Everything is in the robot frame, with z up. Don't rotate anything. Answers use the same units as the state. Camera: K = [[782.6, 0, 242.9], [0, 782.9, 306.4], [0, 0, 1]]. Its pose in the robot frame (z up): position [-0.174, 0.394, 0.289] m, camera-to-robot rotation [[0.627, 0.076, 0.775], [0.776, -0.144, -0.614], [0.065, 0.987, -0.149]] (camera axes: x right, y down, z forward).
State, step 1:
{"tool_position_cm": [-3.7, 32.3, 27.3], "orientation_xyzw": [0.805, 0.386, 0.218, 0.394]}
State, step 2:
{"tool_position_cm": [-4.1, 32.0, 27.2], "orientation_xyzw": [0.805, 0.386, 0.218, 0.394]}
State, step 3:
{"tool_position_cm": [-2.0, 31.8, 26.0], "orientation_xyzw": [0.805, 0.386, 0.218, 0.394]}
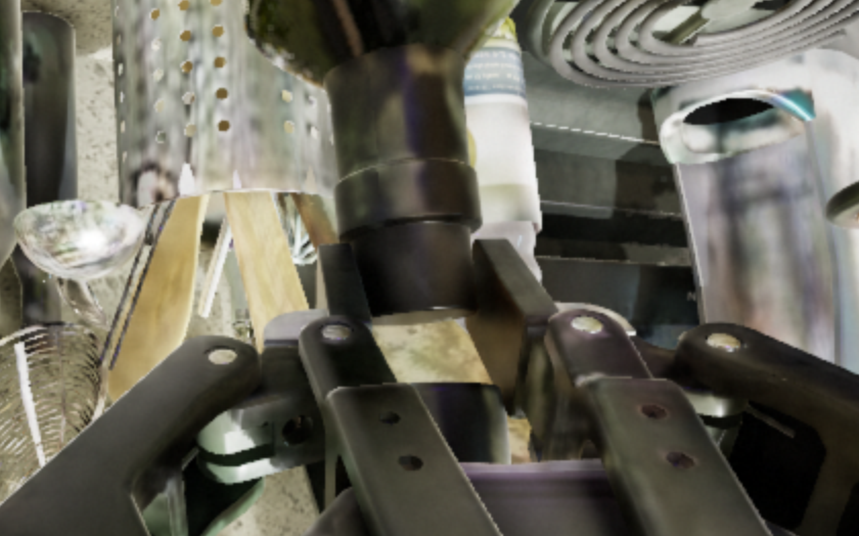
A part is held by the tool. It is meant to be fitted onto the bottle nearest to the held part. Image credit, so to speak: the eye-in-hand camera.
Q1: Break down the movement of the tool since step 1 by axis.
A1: [1.7, -0.5, -1.3]
